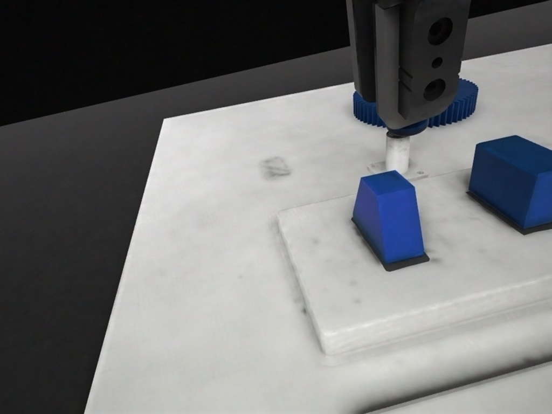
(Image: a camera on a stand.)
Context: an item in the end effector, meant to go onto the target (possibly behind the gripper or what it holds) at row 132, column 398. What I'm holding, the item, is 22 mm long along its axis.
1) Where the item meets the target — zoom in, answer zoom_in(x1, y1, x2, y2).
zoom_in(360, 70, 460, 170)
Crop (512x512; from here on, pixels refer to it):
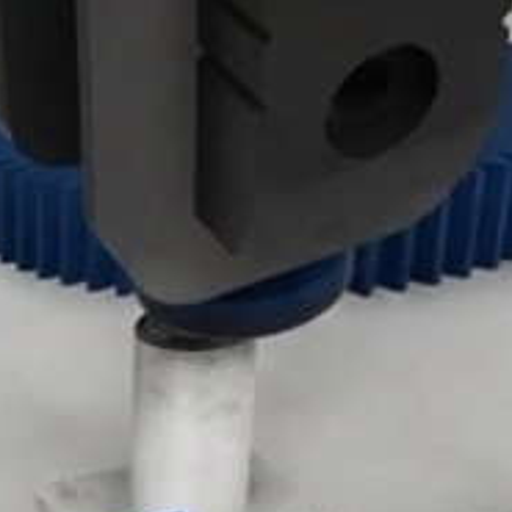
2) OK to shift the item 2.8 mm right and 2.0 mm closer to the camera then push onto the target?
No. That move goes the wrong way. Tilt the item's rear end 15 degrees farther from the camera, pivoting on its lower end. Shift the item 2.8 mm left and 2.0 mm closer to the camera. Then guide it straight on.
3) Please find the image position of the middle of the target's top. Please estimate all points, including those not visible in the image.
(196, 320)
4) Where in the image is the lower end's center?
(240, 280)
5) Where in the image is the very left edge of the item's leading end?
(133, 286)
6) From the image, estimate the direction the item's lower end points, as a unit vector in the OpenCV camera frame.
[0.24, 0.67, 0.70]
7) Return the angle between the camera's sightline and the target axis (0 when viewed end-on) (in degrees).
68
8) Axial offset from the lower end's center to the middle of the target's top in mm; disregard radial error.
2.1 mm
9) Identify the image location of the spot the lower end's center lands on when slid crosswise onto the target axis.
(197, 292)
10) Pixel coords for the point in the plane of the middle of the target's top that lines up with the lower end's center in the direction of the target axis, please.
(238, 309)
